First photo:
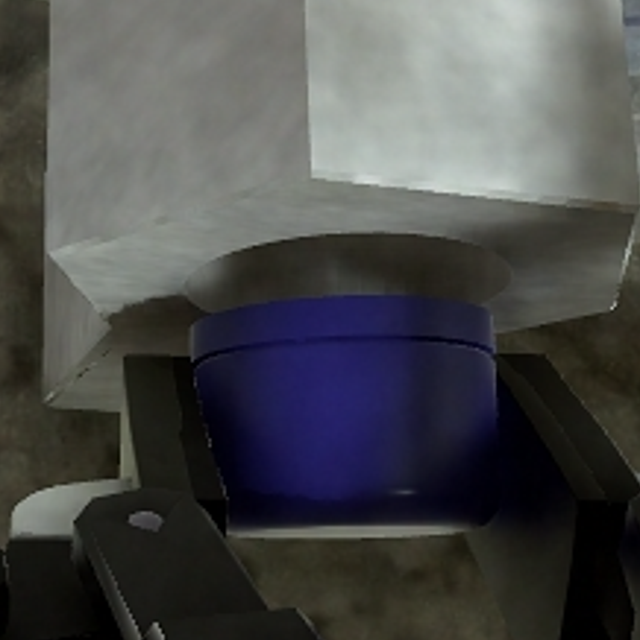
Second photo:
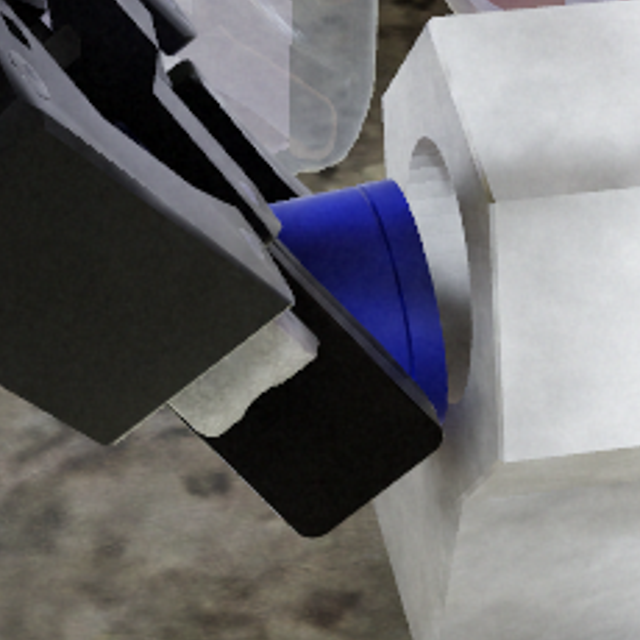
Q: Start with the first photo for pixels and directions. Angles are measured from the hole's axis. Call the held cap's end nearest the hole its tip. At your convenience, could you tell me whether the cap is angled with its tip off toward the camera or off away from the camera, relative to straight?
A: Toward
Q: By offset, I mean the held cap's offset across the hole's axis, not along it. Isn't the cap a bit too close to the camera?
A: No
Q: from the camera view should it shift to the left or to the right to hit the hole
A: to the right
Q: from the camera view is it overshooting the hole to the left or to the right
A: to the left
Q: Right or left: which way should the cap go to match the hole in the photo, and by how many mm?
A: Right, 1 mm
